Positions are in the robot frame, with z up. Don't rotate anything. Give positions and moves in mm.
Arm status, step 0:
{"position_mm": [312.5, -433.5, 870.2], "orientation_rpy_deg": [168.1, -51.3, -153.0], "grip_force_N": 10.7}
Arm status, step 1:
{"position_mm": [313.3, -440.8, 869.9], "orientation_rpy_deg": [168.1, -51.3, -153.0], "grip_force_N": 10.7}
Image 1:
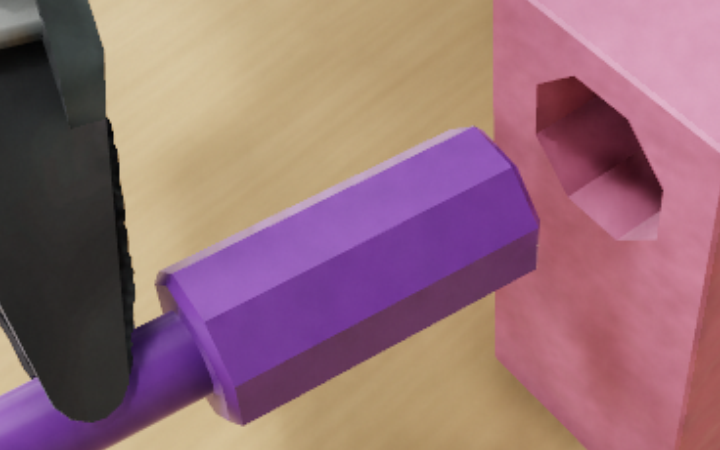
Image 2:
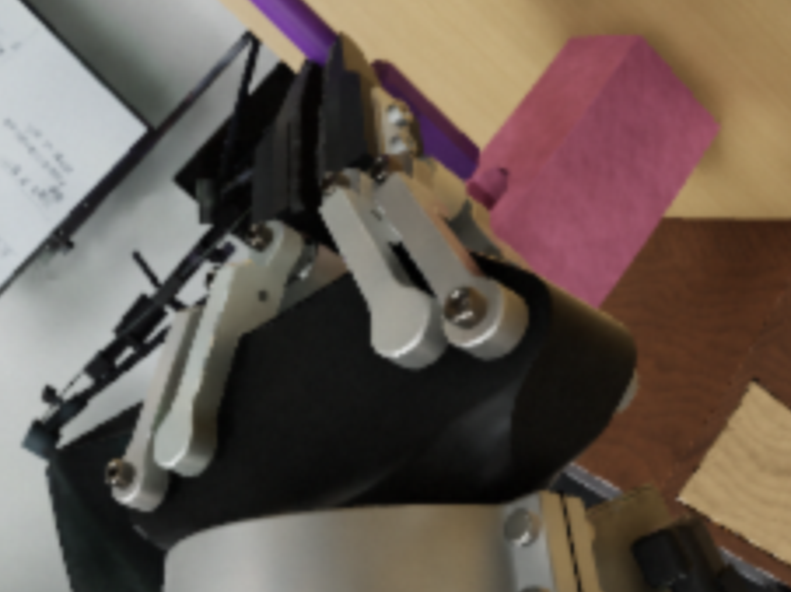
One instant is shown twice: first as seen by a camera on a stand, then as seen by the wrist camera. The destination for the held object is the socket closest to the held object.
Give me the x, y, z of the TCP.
[313.3, -440.8, 869.9]
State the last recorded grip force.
10.7 N
